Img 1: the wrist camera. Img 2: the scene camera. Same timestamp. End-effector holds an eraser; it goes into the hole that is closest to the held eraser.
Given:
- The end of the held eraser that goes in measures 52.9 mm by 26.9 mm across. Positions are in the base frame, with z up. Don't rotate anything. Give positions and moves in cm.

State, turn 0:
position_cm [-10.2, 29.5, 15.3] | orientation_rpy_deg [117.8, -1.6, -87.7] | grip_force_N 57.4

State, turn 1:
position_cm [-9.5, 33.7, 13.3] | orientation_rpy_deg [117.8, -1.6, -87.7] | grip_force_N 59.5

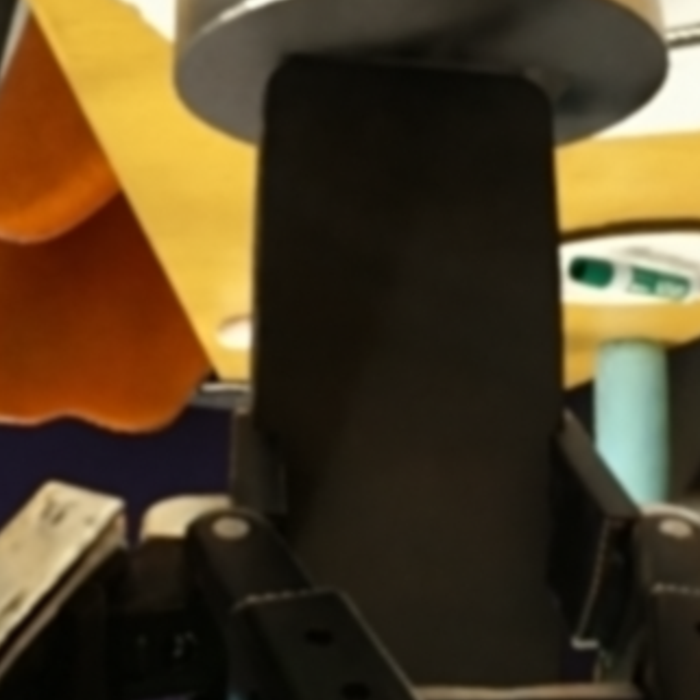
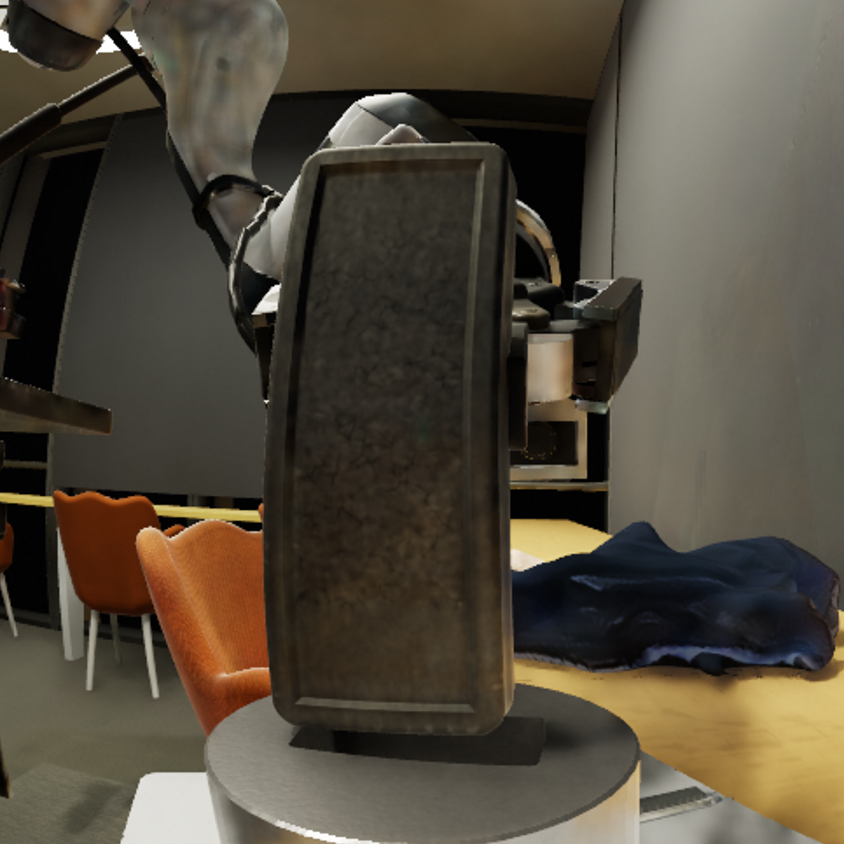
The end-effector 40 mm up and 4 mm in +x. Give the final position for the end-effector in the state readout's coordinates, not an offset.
[-9.1, 33.7, 17.3]

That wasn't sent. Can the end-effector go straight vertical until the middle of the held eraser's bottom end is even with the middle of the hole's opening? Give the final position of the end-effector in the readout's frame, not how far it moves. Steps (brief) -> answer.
Now at [-9.5, 33.7, 13.3]
Move by [0.0, 0.0, -0.2]
x: -9.5 + 0.0 = -9.5
y: 33.7 + 0.0 = 33.7
z: 13.3 - 0.2 = 13.1
Answer: [-9.5, 33.7, 13.1]

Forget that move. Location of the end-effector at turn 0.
[-10.2, 29.5, 15.3]

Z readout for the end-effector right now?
13.3

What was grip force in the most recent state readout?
59.5 N
